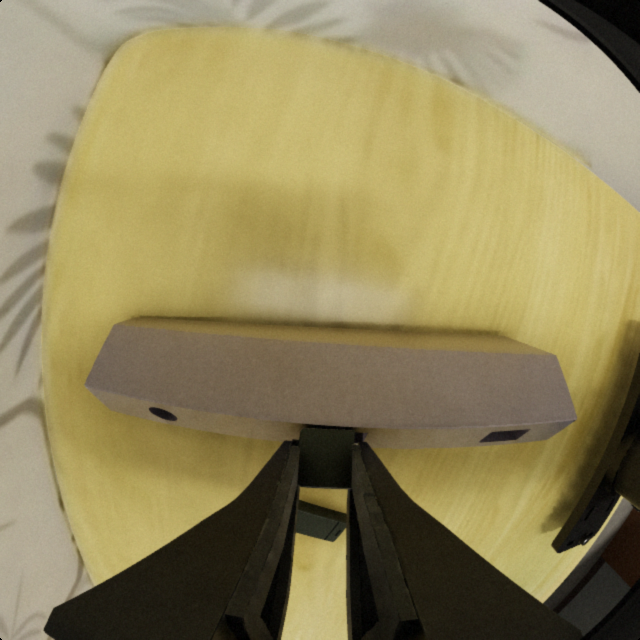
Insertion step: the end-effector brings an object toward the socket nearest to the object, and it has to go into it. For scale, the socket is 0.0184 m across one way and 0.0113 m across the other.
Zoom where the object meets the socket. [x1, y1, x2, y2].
[250, 380, 390, 520]
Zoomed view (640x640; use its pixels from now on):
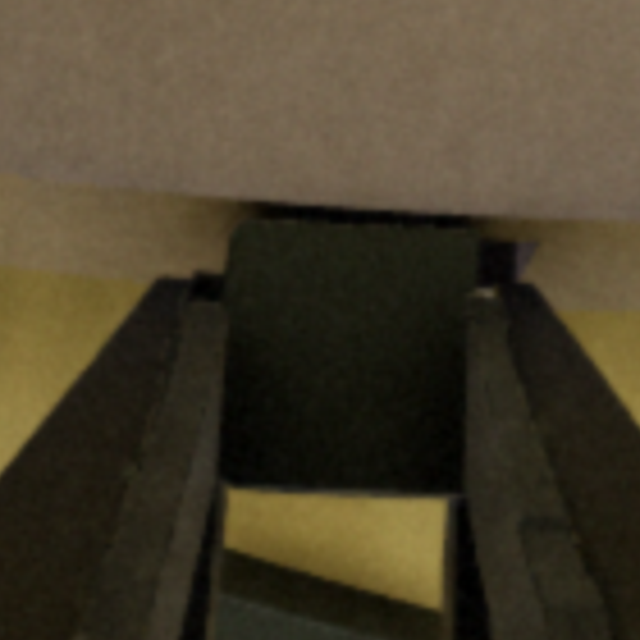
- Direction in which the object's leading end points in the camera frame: [0.06, -0.82, 0.57]

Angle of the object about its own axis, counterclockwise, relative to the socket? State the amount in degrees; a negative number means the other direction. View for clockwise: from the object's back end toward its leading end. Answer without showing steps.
1
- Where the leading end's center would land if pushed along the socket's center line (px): x=353, y=228

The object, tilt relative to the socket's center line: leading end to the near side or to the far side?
Near side
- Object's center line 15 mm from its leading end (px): x=341, y=455
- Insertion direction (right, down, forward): [0.07, -0.76, 0.65]
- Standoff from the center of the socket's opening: 0.8 mm
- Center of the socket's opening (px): x=399, y=261

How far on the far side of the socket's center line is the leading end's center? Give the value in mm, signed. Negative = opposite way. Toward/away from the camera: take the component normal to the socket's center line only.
-6.5
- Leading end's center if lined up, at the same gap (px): x=399, y=271
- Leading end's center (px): x=352, y=238
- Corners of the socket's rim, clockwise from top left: x=271, y=225, x=538, y=241, x=515, y=291, x=272, y=276

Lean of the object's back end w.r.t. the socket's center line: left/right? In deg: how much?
Right, 1°
